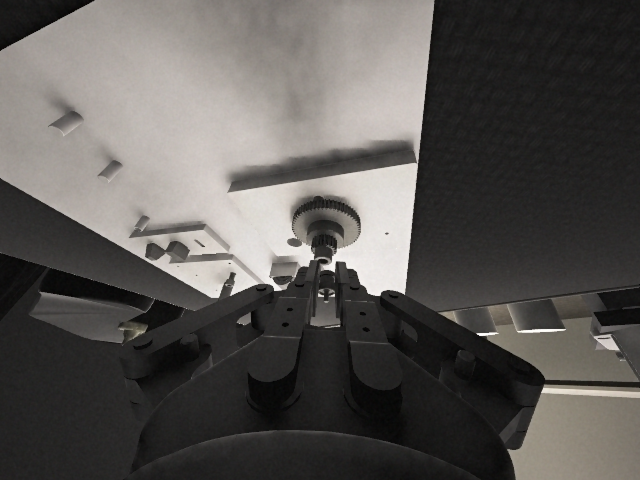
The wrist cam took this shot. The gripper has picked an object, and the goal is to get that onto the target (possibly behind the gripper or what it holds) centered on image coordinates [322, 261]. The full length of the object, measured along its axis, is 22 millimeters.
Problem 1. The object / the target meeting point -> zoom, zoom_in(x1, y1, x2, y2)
zoom_in(270, 210, 370, 310)
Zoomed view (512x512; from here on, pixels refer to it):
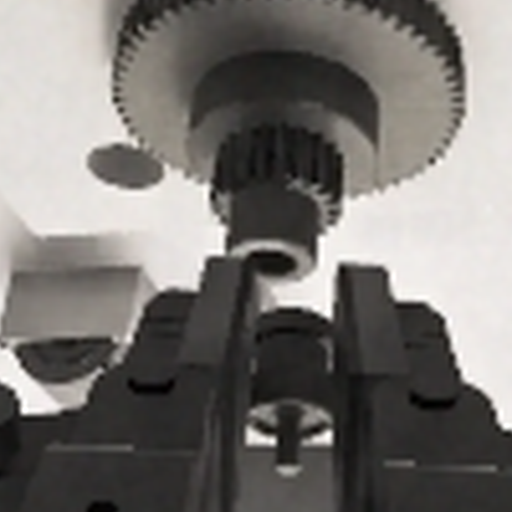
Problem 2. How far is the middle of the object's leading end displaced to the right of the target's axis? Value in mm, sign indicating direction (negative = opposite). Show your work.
Leading end at [293, 330], target at [269, 263]
Gap along the axis ≈ 16.1 mm
Pushed straight on, it lands at [301, 236]
Its miss has a component of 28.7 px to the right
Scale that way ≈ 6.32 px/mm
Offset = 28.7 / 6.32 = 4.5 mm
Answer: 4.5
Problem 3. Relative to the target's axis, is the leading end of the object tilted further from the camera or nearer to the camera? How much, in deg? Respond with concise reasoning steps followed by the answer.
If it were straight, the object would be seen about 64° from end-on
It's seen about 59° from end-on
Its back end leans 64 - 59 = 5° nearer to the camera, so its leading end points further from the camera
Answer: 5° further
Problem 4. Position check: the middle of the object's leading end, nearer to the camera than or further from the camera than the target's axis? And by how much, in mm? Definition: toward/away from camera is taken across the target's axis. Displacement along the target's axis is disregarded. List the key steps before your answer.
Leading end at [293, 330], target at [269, 263]
Gap along the axis ≈ 16.1 mm
Pushed straight on, it lands at [301, 236]
Its miss has a component of 29.9 px nearer to the camera
Scale that way ≈ 3.15 px/mm
Offset = 29.9 / 3.15 = 9.5 mm
Answer: 9.5 mm nearer
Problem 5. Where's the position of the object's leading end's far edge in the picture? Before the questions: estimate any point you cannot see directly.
[291, 353]
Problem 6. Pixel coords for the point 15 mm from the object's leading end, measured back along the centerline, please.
[289, 424]
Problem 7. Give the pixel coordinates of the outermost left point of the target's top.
[222, 259]
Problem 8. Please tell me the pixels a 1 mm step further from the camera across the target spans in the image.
3.0
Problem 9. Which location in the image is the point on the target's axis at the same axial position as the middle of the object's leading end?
[261, 354]
